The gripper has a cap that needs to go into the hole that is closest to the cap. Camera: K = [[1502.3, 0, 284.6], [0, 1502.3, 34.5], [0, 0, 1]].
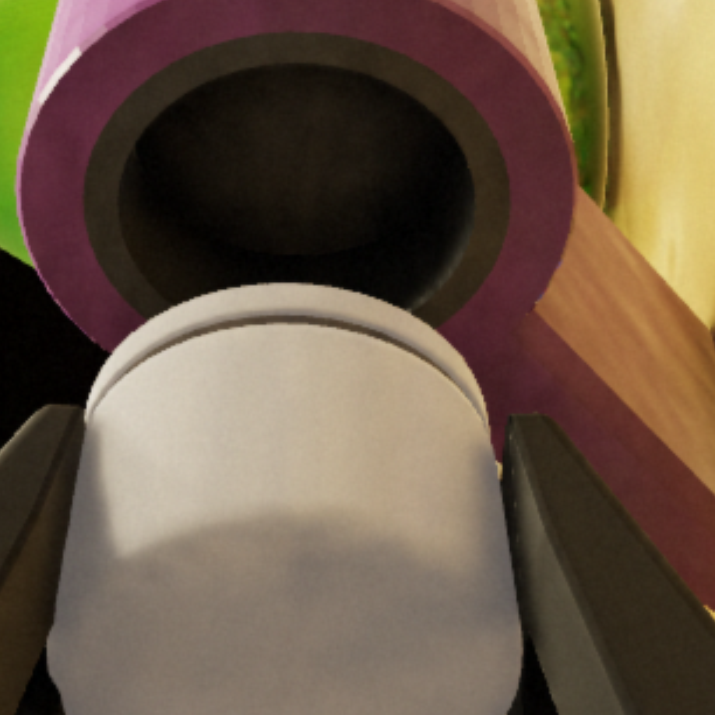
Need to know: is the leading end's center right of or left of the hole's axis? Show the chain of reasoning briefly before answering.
Leading end at (286, 433), hole at (296, 212)
Gap along the axis ≈ 23.4 mm
Pushed straight in, it lands at (288, 236)
Its miss has a component of 8.4 px left
Scale that way ≈ 11.23 px/mm
Offset = 8.4 / 11.23 = 0.7 mm
Final answer: Left
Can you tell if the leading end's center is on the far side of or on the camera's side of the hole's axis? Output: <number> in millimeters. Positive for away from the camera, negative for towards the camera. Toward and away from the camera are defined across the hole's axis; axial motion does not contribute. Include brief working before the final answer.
Leading end at (286, 433), hole at (296, 212)
Gap along the axis ≈ 23.4 mm
Pushed straight in, it lands at (288, 236)
Its miss has a component of 23.4 px away from the camera
Scale that way ≈ 8.79 px/mm
Offset = 23.4 / 8.79 = 2.7 mm
Final answer: +2.7
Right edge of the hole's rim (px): (475, 214)
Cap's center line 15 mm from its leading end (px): (284, 600)
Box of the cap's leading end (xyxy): [85, 281, 486, 564]
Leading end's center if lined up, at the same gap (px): (296, 407)
